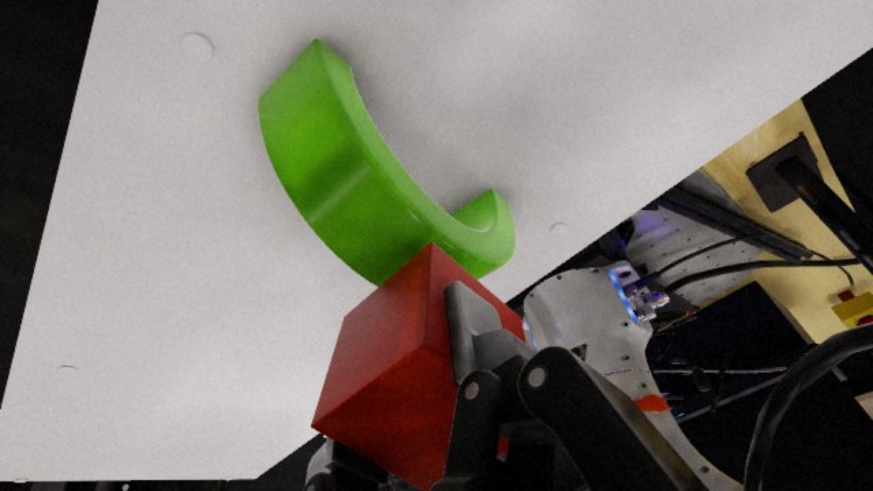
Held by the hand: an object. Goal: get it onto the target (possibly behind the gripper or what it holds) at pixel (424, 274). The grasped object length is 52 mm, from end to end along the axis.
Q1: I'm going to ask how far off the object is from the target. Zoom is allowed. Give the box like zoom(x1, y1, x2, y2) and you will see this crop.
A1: zoom(270, 161, 600, 491)
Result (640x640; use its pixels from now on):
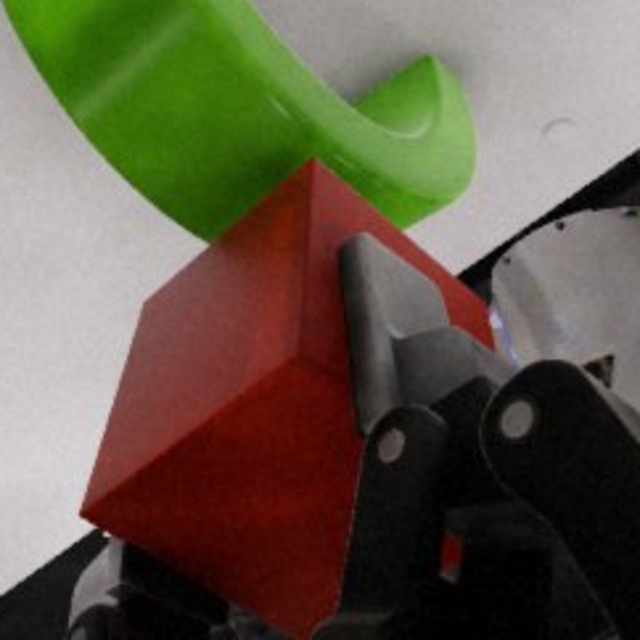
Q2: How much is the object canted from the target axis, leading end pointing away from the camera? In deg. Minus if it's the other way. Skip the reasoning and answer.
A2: +21
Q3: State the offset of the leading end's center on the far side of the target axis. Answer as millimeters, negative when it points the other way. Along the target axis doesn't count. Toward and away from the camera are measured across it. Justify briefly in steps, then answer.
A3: Leading end at [314, 302], target at [300, 219]
Gap along the axis ≈ 19.5 mm
Pushed straight on, it lands at [300, 224]
Its miss has a component of 5.4 px farther from the camera
Scale that way ≈ 2.55 px/mm
Offset = 5.4 / 2.55 = 2.1 mm
=> +2.1
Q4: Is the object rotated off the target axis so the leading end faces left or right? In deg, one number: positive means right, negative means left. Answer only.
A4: +8
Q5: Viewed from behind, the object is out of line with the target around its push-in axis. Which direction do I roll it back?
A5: Clockwise
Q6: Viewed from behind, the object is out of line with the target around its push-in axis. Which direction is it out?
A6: Counterclockwise
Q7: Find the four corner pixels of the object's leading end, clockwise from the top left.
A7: [142, 301], [312, 154], [488, 302], [316, 421]
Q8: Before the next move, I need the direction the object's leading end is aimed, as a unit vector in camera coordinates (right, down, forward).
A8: [0.02, -0.53, 0.85]
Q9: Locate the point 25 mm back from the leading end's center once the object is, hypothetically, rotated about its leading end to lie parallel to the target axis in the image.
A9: [335, 417]
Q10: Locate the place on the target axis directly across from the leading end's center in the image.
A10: [314, 297]
